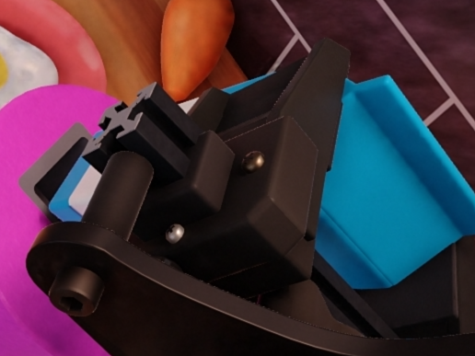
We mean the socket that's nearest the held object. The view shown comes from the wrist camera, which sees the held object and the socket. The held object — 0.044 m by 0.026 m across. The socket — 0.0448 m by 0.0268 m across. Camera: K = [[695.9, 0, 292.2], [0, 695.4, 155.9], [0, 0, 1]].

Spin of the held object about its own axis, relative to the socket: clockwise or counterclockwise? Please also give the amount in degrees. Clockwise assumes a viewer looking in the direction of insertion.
Counterclockwise, 13°

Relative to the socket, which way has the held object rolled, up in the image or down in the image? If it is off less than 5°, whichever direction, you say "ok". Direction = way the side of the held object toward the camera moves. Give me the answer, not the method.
Down

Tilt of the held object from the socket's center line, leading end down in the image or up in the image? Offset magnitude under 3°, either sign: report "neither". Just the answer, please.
Up

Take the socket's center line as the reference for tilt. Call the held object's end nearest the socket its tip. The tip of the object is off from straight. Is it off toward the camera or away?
away

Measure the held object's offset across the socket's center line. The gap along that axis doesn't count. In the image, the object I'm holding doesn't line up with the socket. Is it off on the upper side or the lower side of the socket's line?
lower

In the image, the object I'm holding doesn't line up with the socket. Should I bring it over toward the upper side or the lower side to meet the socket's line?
upper

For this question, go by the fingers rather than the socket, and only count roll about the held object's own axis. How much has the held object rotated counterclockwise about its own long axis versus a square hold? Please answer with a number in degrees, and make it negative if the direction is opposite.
1

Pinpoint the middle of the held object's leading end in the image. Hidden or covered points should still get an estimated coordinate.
(131,219)

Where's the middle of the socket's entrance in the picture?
(112,222)

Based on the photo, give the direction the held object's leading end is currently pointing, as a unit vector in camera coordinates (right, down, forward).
[-0.76, 0.17, 0.63]

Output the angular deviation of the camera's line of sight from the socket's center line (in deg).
46°
